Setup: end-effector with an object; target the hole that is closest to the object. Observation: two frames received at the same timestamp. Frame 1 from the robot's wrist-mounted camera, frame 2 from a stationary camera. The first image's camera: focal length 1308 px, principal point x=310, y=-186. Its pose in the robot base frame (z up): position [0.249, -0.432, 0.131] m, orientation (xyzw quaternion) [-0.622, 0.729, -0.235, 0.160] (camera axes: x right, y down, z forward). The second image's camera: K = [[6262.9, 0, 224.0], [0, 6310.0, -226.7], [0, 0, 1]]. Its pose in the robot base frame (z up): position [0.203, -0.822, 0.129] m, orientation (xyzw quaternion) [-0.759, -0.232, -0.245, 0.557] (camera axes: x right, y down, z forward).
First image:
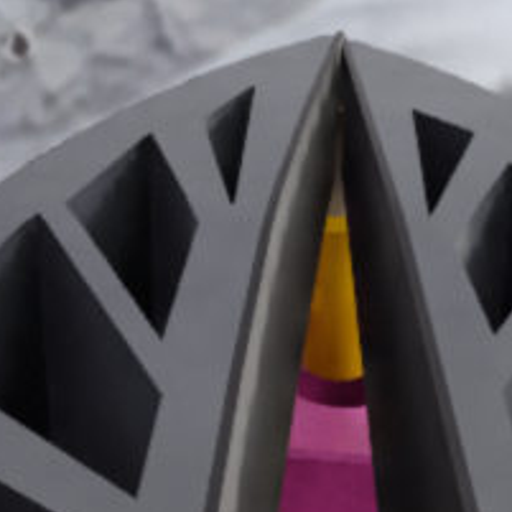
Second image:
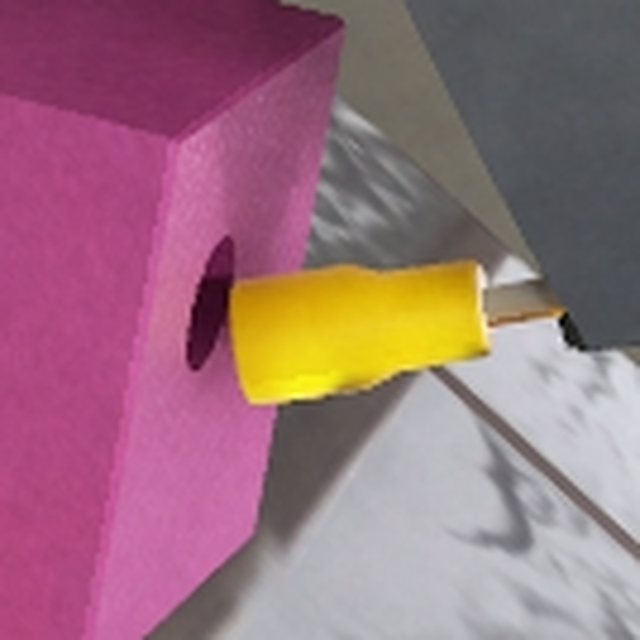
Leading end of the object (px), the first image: x=339, y=352
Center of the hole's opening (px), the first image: x=332, y=388
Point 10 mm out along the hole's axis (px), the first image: x=345, y=279
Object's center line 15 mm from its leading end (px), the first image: x=336, y=216
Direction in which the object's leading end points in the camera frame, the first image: [0.03, 0.95, 0.31]
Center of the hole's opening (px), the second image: x=210, y=304
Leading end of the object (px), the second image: x=243, y=343
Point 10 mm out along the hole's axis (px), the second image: x=357, y=343
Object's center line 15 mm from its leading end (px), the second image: x=472, y=309
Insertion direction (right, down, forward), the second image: [-0.94, -0.23, 0.26]
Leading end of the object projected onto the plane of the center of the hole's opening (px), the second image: x=203, y=332
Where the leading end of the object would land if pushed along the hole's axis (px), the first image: x=336, y=381

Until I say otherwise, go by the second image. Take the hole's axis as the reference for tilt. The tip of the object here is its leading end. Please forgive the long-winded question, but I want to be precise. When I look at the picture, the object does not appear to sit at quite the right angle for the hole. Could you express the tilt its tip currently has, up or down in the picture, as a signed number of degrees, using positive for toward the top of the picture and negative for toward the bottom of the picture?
-23°

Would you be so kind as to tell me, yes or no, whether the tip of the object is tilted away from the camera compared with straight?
No
